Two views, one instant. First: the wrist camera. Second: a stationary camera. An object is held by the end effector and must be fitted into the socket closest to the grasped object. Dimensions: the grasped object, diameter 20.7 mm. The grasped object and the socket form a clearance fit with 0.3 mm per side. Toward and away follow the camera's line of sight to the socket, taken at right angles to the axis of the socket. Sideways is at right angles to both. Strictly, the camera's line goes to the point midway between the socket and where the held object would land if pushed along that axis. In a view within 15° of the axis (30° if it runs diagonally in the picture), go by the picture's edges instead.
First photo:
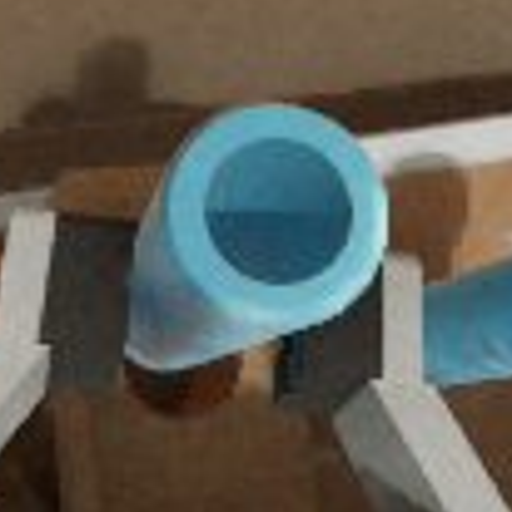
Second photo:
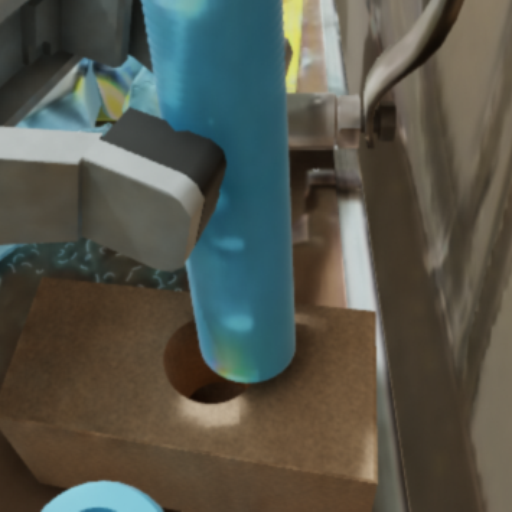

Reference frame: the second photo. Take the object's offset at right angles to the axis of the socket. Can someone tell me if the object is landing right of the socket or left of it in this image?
It's landing right of it.
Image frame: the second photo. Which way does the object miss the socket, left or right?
right
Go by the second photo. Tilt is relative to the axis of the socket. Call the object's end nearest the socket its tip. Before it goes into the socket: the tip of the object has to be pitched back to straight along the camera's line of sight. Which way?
Away from the lens
